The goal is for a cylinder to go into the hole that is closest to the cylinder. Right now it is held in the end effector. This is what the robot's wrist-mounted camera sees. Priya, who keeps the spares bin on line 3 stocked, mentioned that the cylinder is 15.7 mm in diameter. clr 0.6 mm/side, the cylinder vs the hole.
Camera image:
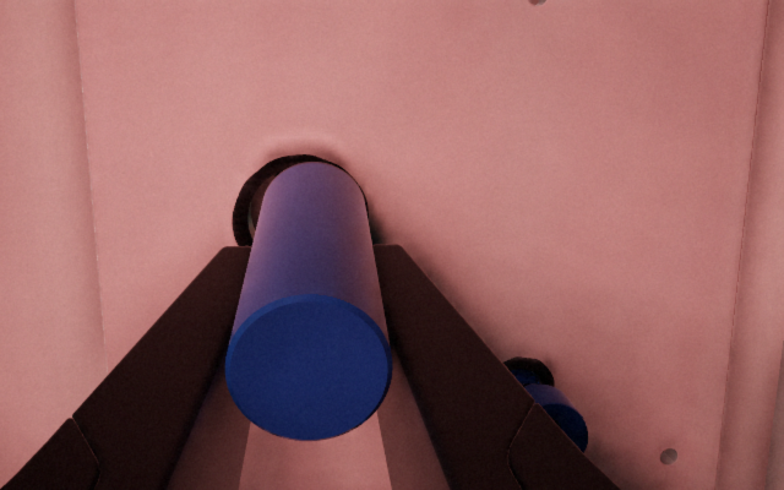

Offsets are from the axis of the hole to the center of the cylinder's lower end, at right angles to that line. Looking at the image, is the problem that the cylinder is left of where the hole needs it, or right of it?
It's right of it.
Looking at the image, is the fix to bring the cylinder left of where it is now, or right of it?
The fix is to bring it left.
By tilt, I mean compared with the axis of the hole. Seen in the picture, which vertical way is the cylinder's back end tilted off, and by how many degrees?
Down, 7°
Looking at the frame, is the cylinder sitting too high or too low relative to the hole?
Too high
